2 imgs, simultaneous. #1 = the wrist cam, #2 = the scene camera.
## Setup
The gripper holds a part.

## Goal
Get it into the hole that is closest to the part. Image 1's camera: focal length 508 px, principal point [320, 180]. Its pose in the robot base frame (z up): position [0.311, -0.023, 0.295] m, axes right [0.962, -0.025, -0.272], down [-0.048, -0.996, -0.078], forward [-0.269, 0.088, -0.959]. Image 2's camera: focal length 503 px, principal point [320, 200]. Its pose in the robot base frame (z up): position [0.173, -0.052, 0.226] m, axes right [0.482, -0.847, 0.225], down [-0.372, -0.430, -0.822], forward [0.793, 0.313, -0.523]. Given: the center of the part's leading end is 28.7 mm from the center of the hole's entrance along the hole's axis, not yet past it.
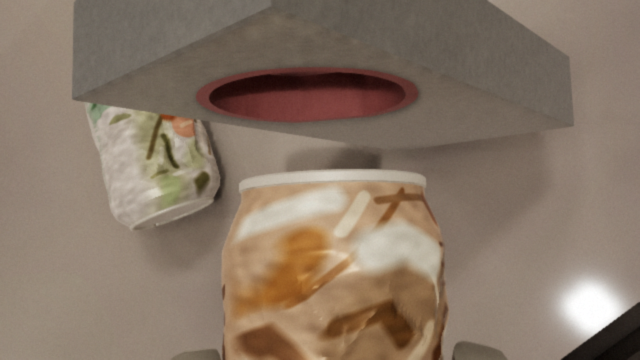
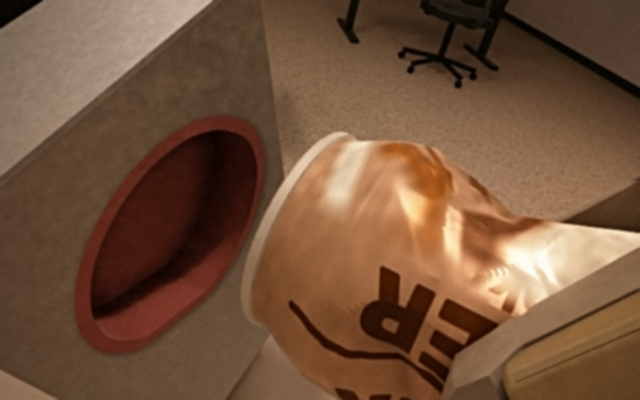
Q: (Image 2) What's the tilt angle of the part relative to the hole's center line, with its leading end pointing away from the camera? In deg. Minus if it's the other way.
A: 0
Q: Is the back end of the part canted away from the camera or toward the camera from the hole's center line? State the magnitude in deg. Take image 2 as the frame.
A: 0°
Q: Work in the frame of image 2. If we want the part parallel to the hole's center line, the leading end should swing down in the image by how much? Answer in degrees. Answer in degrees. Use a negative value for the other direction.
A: -1
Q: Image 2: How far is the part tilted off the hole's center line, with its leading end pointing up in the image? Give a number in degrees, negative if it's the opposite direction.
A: -1
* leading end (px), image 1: [332, 181]
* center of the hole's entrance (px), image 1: [308, 100]
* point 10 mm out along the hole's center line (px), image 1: [308, 130]
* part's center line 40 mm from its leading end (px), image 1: [336, 318]
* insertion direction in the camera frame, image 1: [-0.03, -1.00, 0.09]
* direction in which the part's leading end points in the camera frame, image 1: [-0.03, -0.99, 0.11]
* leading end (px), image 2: [302, 227]
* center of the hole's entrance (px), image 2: [187, 236]
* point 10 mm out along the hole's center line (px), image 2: [215, 253]
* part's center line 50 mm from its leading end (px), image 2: [483, 318]
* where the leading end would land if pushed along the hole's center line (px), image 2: [218, 182]
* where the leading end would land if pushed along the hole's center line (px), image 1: [329, 87]
